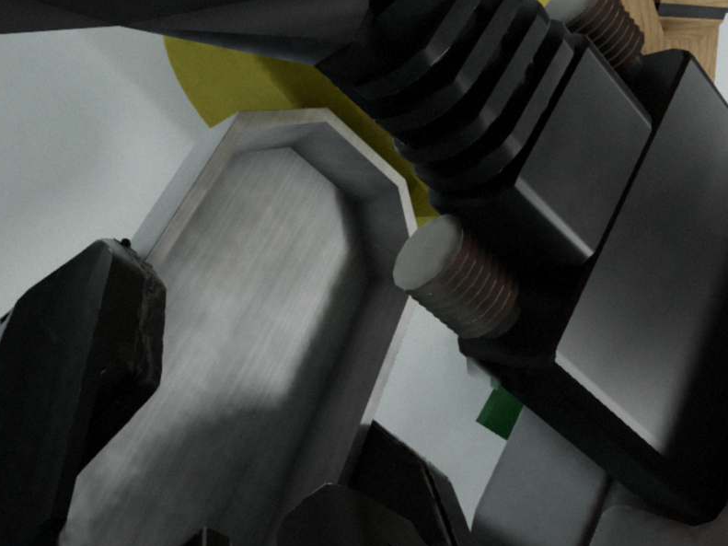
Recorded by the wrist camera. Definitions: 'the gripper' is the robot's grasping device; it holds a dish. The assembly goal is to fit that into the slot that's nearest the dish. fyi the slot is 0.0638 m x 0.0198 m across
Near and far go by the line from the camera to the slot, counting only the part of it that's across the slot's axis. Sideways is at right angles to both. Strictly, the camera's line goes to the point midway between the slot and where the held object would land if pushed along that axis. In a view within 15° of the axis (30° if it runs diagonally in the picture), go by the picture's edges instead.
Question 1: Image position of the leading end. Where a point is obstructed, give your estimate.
[346, 154]

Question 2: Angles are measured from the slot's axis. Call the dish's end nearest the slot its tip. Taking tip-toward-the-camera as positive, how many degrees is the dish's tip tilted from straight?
-6 degrees

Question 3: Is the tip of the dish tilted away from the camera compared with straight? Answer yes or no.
yes

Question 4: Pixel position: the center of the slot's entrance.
[354, 141]

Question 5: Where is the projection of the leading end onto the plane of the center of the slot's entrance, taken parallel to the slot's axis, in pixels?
[356, 137]

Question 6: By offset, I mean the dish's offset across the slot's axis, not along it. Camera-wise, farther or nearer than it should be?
Nearer

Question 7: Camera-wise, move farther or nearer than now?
Farther

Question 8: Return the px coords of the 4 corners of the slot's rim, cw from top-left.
[250, 58], [298, 43], [447, 216], [397, 217]

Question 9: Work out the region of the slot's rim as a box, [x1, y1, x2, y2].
[250, 43, 447, 217]

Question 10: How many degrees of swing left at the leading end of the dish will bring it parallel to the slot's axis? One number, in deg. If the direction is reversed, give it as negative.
-4

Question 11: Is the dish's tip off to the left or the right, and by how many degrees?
The left, 4°

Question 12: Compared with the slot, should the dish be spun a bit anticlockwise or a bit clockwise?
clockwise

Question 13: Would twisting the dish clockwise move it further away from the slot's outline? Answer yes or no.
No

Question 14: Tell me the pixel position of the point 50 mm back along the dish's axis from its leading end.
[260, 323]

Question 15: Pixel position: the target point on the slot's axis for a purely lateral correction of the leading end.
[343, 158]
